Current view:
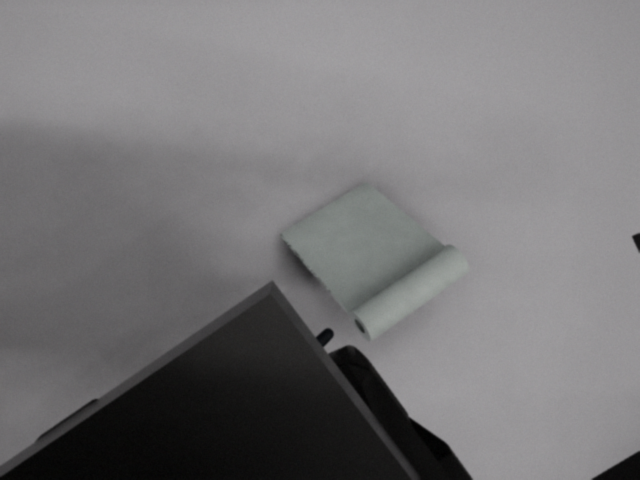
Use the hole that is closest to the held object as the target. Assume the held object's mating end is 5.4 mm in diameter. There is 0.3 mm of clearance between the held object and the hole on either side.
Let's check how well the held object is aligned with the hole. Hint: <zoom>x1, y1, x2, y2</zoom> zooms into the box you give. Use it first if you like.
<zoom>300, 270, 400, 370</zoom>
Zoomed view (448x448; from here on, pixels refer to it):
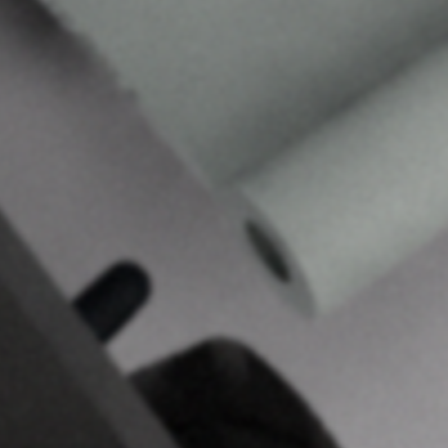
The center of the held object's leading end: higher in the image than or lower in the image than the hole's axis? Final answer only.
higher
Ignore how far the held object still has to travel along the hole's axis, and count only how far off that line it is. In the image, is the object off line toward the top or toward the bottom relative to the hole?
Toward the top
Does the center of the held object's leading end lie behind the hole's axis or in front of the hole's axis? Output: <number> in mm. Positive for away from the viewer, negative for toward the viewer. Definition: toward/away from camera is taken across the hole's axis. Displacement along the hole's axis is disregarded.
-4.7
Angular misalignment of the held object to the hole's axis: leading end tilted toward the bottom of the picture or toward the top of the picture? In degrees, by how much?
up, 9.5°
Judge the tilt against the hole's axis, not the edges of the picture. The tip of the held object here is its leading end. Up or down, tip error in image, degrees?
Up 9.5°
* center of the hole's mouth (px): (267,251)
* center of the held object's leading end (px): (143,270)
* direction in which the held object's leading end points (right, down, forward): [0.72, -0.64, 0.27]
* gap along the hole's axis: 10.3 mm
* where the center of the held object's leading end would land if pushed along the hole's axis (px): (248,198)
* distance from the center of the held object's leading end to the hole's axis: 6.3 mm
